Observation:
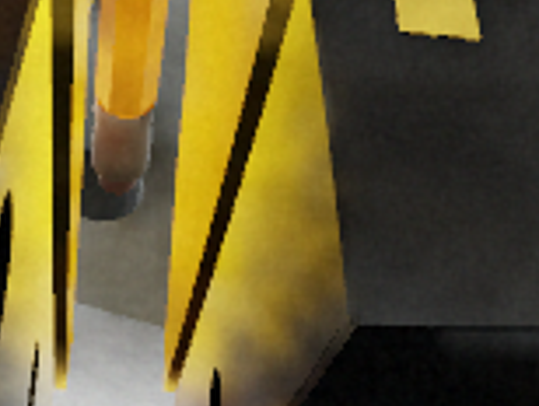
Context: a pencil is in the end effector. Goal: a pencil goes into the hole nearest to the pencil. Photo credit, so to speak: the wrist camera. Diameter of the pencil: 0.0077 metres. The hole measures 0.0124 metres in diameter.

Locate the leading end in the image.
(117, 180)

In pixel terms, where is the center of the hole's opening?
(98, 183)

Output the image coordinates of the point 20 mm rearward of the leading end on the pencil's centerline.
(127, 73)

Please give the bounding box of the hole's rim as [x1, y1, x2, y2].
[53, 148, 143, 220]

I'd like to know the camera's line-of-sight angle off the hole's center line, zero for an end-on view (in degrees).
38

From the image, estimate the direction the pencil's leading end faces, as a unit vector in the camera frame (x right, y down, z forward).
[-0.04, 0.74, 0.68]

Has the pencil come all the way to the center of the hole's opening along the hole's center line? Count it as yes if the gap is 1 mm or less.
Yes

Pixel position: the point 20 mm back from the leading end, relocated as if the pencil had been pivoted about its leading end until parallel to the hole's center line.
(136, 82)

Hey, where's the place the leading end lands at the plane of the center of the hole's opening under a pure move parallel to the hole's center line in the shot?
(117, 181)

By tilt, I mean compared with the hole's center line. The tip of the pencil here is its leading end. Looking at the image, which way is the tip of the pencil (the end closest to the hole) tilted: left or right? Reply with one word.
right

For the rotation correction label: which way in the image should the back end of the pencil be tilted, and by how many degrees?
Right, 3°

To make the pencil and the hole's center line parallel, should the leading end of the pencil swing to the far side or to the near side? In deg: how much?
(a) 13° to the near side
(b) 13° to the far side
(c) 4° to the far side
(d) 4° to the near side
c

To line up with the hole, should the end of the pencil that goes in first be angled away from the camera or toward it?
away

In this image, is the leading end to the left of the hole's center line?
No

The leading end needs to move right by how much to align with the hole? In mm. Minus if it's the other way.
-2.5

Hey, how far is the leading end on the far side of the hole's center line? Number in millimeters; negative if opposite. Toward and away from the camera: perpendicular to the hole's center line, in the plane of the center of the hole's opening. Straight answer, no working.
0.9

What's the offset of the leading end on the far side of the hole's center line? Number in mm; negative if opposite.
0.9
